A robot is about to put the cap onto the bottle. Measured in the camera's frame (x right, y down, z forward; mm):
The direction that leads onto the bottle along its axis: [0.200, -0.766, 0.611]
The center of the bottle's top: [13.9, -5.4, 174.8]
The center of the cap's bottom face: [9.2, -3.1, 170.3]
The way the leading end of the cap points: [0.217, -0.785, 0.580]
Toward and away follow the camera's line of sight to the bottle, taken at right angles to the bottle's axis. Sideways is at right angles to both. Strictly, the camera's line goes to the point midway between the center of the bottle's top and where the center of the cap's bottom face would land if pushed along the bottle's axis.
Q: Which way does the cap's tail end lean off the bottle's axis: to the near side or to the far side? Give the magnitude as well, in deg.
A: far side, 2°
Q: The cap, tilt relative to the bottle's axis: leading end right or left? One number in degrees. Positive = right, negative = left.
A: 1
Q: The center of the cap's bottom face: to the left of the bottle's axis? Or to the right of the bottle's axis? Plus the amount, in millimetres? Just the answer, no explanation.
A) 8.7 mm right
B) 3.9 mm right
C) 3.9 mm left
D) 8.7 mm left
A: C
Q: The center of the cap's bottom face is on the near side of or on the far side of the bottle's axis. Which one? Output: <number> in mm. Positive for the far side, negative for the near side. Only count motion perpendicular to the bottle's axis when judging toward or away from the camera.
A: -1.7
